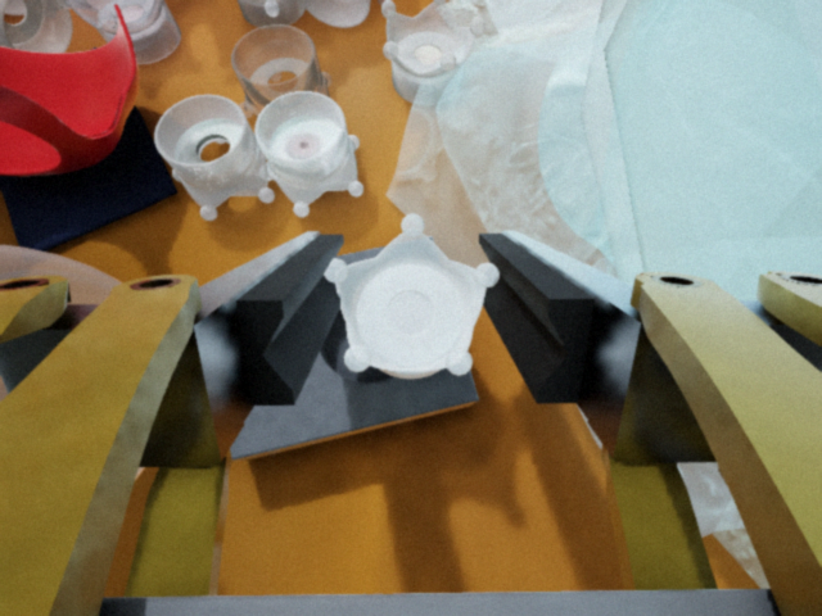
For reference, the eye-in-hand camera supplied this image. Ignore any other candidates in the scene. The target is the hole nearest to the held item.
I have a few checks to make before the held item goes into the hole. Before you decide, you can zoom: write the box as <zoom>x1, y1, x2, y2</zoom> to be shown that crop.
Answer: <zoom>300, 190, 640, 530</zoom>
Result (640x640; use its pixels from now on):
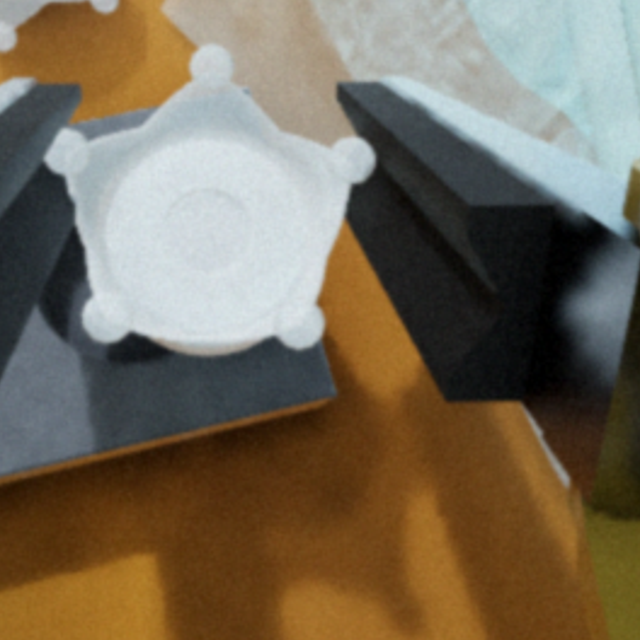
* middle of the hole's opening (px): (129, 263)
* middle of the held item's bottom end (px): (207, 255)
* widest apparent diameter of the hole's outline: 200 px
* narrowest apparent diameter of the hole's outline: 189 px
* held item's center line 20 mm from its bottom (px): (207, 218)
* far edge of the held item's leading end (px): (188, 165)
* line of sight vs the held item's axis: 18.0°
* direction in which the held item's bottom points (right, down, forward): [0.00, 0.35, 0.94]
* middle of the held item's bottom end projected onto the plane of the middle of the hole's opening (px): (207, 263)
